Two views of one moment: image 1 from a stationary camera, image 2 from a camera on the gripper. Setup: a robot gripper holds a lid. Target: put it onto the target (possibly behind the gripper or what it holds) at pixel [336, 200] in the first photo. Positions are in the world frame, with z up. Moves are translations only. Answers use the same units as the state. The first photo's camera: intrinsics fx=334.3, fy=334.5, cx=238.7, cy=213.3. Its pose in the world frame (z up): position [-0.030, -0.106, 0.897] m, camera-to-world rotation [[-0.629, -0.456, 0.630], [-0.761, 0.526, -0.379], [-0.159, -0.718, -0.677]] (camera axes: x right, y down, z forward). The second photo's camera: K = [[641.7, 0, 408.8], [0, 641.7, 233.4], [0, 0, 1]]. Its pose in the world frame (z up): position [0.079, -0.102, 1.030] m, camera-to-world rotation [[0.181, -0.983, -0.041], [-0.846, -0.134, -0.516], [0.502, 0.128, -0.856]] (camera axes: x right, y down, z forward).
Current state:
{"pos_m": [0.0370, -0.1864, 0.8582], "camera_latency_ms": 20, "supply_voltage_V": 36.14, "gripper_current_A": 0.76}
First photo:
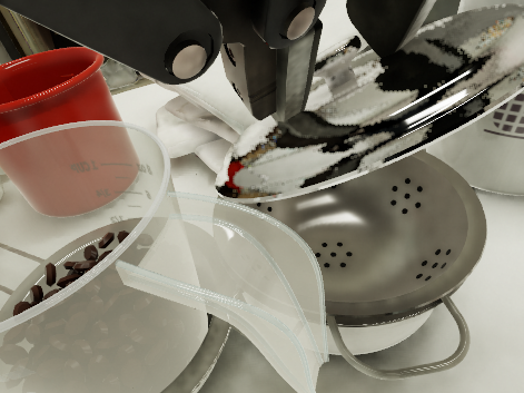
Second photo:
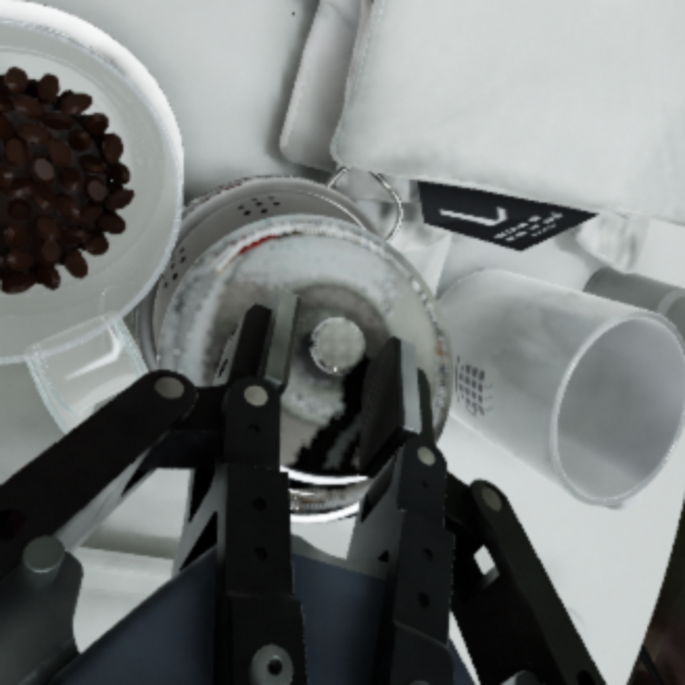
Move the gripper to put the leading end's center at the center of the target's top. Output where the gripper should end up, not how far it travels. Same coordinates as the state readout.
[0.0417, -0.1868, 0.8175]

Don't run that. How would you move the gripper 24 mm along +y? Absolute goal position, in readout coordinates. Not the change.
[0.0370, -0.1624, 0.8582]

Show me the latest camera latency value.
20 ms
